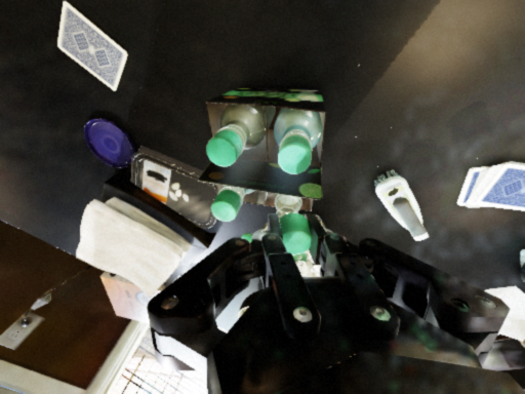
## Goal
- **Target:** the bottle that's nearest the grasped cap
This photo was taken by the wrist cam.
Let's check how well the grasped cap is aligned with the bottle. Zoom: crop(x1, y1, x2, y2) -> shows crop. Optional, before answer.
crop(240, 170, 350, 280)
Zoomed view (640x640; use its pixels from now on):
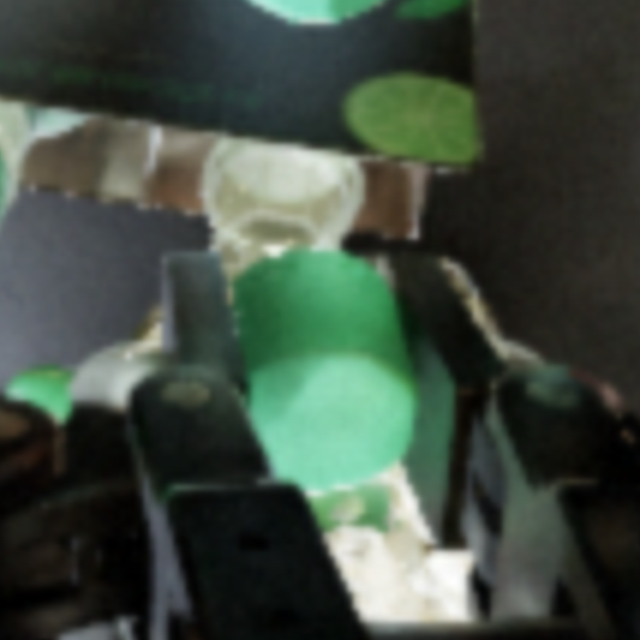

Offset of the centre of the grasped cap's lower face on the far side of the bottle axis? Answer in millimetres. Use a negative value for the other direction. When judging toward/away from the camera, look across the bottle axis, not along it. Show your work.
Leading end at [304, 320], bottle at [272, 261]
Gap along the axis ≈ 22.4 mm
Pushed straight on, it lands at [312, 221]
Its miss has a component of 44.1 px toward the camera
Scale that way ≈ 5.24 px/mm
Offset = 44.1 / 5.24 = 8.4 mm
Final answer: -8.4

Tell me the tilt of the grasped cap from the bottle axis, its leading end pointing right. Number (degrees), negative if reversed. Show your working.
Leading end at [304, 320]
10 mm back along its center line: [313, 370]
If it were straight, that would be at [300, 372]
The difference has a component of 13.2 px right
At about 7.93 px/mm, that's 13.2 / 7.93 = 1.7 mm
Its rear end leans asin(1.7 / 10) = 10° that way, so its leading end points left
Final answer: -10

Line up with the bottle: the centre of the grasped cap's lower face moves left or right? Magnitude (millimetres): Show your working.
Leading end at [304, 320], bottle at [272, 261]
Gap along the axis ≈ 22.4 mm
Pushed straight on, it lands at [312, 221]
Its miss has a component of 35.6 px right
Scale that way ≈ 6.68 px/mm
Offset = 35.6 / 6.68 = 5.3 mm
Final answer: left, 5.3 mm
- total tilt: 10°
